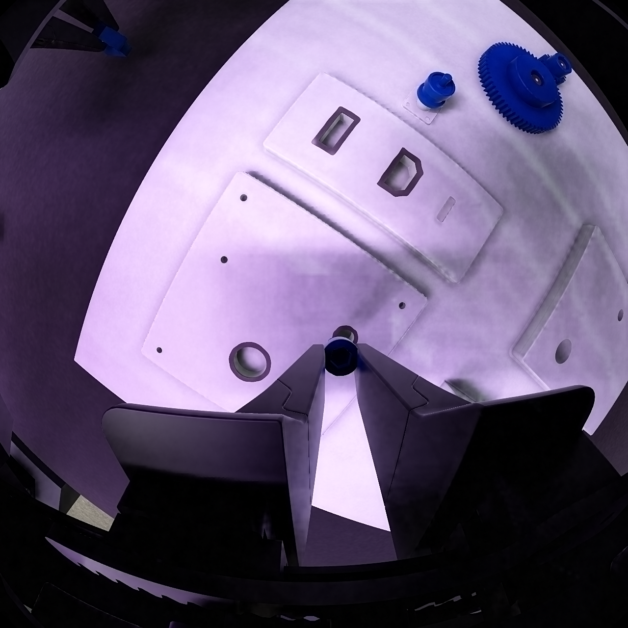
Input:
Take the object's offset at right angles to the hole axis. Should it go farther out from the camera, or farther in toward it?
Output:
Farther out from the camera, 3.2 mm.
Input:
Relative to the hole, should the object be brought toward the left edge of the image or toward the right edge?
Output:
It should be brought toward the right edge.
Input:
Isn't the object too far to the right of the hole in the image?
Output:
No
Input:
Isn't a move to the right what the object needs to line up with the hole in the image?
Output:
Yes
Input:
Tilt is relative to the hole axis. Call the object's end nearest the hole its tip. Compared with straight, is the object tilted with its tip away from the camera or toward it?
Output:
It's tilted with its tip away from the camera.
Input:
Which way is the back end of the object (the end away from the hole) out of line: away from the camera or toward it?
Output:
Toward it
